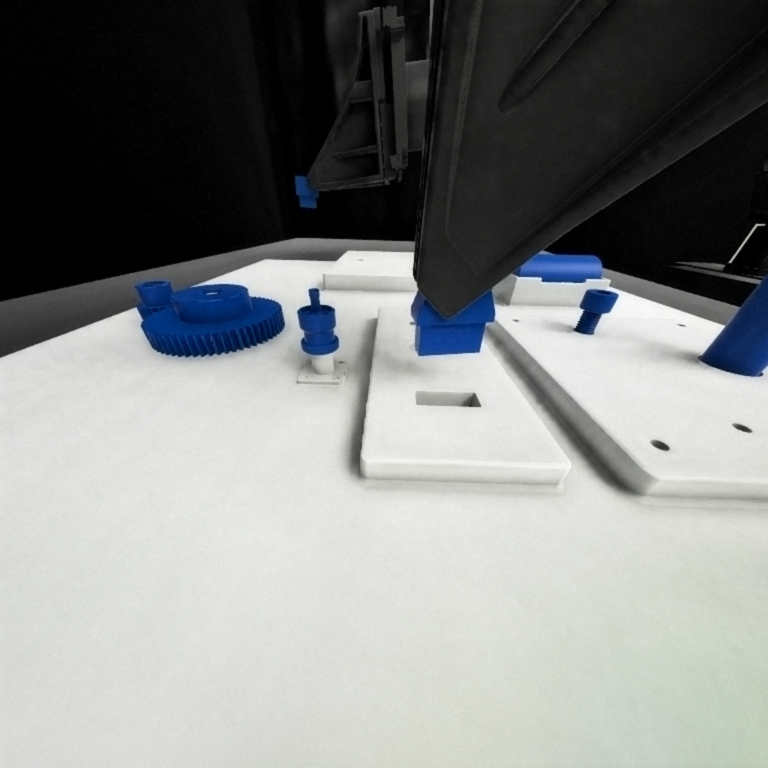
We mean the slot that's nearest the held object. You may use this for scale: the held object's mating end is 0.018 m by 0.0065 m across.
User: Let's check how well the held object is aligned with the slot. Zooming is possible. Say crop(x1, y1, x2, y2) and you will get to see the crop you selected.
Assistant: crop(370, 260, 530, 420)
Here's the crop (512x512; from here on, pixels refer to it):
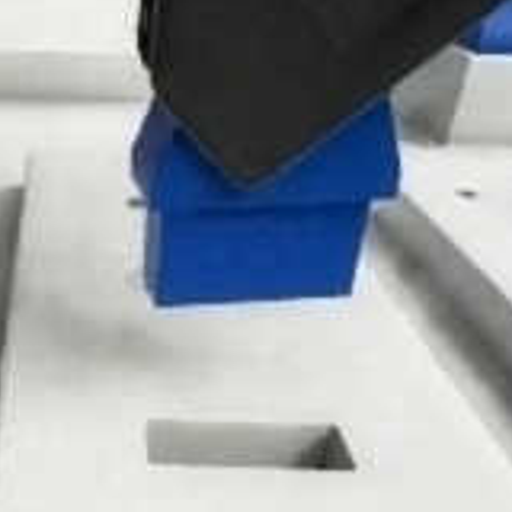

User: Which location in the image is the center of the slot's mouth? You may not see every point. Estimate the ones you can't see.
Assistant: (245, 442)

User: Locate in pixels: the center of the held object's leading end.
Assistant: (244, 286)

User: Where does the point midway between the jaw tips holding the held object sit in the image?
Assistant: (187, 117)

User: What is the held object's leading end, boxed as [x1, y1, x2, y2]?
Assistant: [142, 266, 351, 307]

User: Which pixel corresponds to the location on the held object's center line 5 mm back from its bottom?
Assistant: (250, 235)

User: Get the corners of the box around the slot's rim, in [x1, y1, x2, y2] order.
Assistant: [141, 416, 358, 470]

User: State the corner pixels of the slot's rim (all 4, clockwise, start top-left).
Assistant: (141, 416), (335, 422), (358, 470), (147, 463)

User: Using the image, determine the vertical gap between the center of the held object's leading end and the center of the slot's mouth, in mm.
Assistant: 13.8 mm

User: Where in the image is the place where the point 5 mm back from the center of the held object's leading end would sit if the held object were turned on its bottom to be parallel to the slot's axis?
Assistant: (252, 235)

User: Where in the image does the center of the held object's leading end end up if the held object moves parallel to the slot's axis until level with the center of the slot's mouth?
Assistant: (222, 407)

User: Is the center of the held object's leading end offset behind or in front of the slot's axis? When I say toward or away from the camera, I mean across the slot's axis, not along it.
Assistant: behind

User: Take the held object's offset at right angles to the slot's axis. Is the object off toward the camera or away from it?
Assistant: away

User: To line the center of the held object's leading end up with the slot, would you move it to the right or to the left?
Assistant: right

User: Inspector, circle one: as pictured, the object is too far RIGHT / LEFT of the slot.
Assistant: Left

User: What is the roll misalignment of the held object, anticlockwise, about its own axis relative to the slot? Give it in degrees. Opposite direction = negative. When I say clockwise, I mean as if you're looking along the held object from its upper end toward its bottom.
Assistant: 7

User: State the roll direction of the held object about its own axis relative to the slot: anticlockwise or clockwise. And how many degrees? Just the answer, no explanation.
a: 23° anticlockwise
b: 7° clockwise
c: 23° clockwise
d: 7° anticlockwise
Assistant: d

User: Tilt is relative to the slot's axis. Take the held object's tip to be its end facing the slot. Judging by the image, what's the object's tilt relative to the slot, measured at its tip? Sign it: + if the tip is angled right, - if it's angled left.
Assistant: 2°

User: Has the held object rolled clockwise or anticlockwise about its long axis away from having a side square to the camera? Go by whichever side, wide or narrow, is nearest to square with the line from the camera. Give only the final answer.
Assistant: anticlockwise

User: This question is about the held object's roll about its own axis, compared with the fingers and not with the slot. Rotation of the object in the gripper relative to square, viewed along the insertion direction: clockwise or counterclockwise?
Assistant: Counterclockwise

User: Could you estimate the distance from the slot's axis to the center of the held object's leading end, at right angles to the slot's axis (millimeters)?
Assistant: 6.0 mm
